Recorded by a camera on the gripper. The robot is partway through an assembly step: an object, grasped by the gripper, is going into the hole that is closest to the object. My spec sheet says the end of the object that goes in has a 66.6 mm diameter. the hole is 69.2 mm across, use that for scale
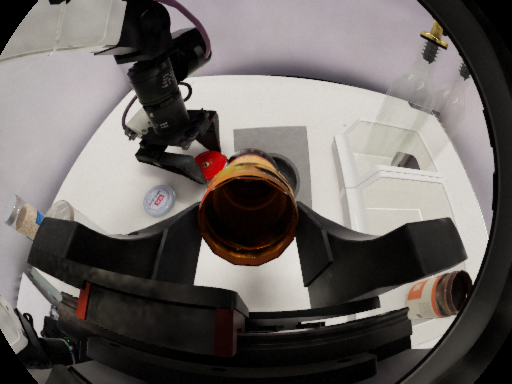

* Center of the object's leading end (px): (251, 173)
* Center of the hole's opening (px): (271, 181)
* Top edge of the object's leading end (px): (251, 149)
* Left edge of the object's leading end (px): (226, 174)
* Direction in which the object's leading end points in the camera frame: [-0.01, -0.31, 0.95]
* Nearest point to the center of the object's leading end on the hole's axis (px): (272, 181)
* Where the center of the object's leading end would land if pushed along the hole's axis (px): (251, 174)

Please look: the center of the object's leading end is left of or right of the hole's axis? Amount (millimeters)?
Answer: 27.0 mm left

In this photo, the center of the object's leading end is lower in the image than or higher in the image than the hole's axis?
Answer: Higher

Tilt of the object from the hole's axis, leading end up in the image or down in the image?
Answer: Up

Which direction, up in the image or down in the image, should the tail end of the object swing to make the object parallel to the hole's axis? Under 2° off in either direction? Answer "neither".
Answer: Up

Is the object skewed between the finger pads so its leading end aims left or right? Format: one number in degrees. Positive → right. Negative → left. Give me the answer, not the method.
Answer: -1
